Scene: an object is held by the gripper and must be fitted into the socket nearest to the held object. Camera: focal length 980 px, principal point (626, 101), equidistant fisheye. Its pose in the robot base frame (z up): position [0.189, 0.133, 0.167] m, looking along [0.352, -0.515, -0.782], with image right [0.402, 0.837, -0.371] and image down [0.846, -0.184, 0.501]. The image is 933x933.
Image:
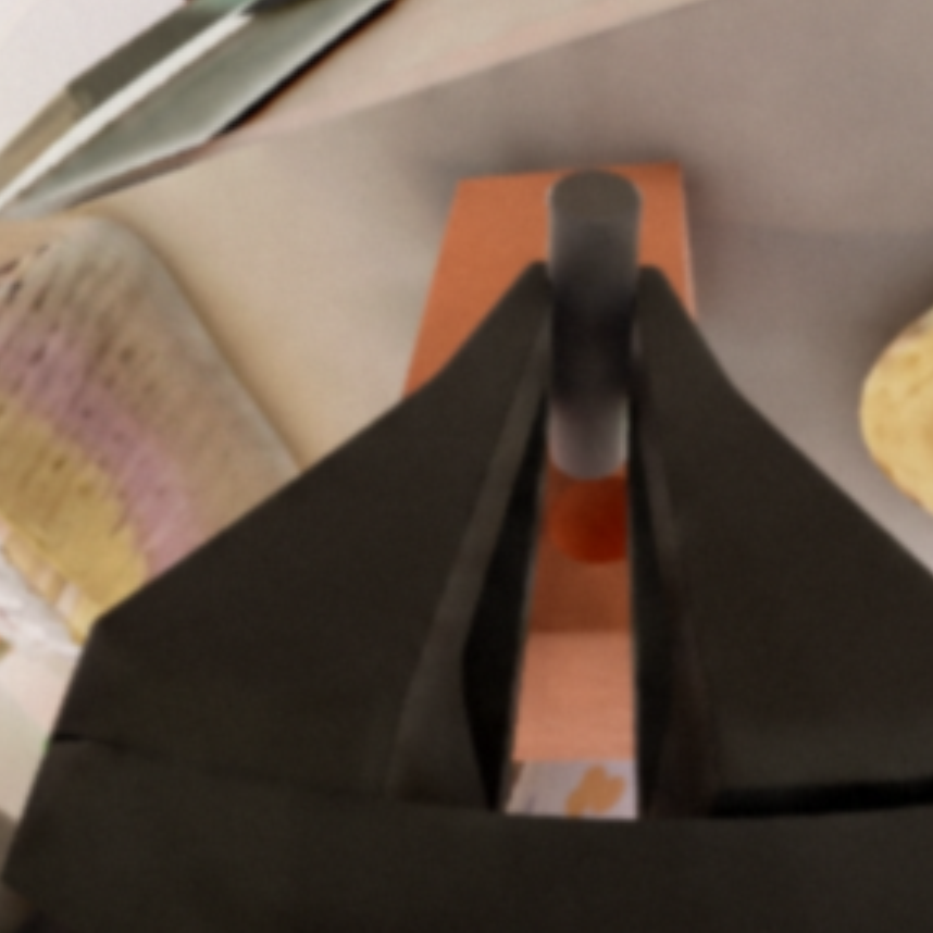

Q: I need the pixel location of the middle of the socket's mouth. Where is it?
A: (603, 518)
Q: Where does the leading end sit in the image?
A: (588, 456)
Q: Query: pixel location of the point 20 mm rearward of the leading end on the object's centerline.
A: (590, 355)
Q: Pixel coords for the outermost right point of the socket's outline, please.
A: (657, 506)
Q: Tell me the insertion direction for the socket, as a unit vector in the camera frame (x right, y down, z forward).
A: [0.12, 0.86, 0.50]
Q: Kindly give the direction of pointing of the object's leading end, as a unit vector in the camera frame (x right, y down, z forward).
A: [-0.04, 0.86, 0.52]
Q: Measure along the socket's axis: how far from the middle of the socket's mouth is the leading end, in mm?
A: 9 mm
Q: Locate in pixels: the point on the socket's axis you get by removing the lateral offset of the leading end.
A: (593, 479)
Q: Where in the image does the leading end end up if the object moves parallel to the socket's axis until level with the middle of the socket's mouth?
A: (597, 496)
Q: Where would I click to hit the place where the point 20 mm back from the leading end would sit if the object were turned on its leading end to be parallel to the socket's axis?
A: (565, 353)
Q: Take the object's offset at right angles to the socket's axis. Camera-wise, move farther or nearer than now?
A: Nearer
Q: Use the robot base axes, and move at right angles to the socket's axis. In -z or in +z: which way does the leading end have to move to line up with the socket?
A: +z
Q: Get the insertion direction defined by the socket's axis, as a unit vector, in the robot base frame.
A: [0.95, -0.32, 0.00]
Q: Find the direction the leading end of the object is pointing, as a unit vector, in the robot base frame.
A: [0.89, -0.46, 0.04]
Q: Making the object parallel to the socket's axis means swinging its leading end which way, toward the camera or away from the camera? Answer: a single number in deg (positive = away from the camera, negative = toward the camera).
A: -3
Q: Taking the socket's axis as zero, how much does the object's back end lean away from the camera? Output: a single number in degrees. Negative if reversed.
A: -3
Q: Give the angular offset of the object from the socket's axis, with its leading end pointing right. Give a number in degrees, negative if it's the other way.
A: -9
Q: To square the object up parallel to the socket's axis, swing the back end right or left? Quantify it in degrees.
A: 9° left
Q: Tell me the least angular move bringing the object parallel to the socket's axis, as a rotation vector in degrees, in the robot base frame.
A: [1, 2, 9]
